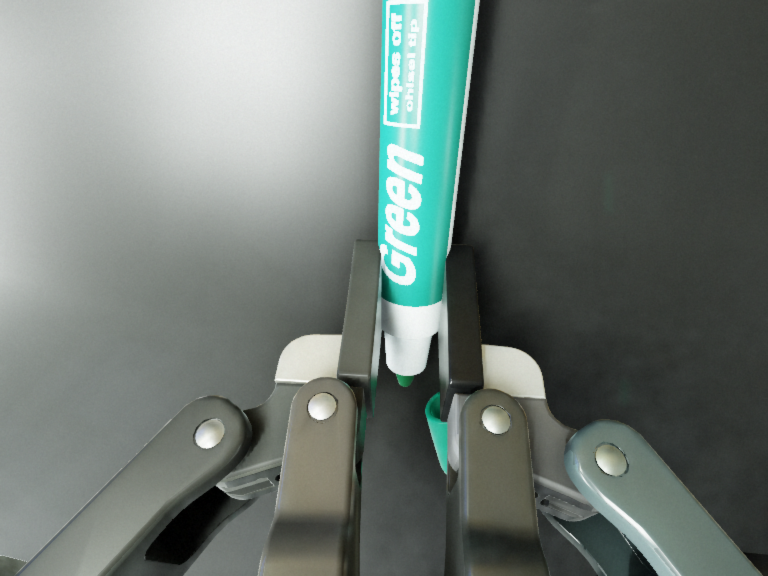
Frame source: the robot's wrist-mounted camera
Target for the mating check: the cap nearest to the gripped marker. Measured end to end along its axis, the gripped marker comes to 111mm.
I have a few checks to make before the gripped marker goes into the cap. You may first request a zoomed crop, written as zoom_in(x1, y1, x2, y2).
zoom_in(260, 250, 480, 470)
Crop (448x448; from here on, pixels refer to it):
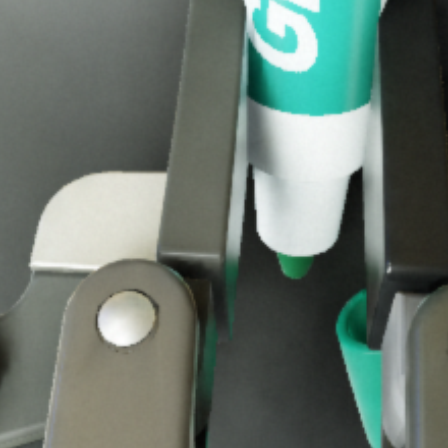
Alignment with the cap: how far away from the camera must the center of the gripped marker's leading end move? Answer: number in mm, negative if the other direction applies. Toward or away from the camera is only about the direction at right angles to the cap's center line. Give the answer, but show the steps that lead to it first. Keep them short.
Leading end at (294, 272), cap at (387, 313)
Gap along the axis ≈ 12.9 mm
Pushed straight in, it lands at (325, 340)
Its miss has a component of 0.3 px closer to the camera
Scale that way ≈ 4.43 px/mm
Offset = 0.3 / 4.43 = 0.1 mm
=> 0.1
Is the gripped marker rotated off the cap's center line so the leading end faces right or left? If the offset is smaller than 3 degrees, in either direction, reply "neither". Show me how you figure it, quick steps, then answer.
Leading end at (294, 272)
30 mm back along its center line: (307, 85)
If it were straight, that would be at (213, 92)
The difference has a component of 88.2 px right
At about 7.84 px/mm, that's 88.2 / 7.84 = 11.2 mm
Its rear end leans asin(11.2 / 30) = 22° that way, so its leading end points left
=> left
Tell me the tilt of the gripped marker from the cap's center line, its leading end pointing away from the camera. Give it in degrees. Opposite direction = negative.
9
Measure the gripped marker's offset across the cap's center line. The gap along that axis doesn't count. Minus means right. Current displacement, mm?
10.0 mm
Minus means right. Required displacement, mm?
-10.0 mm
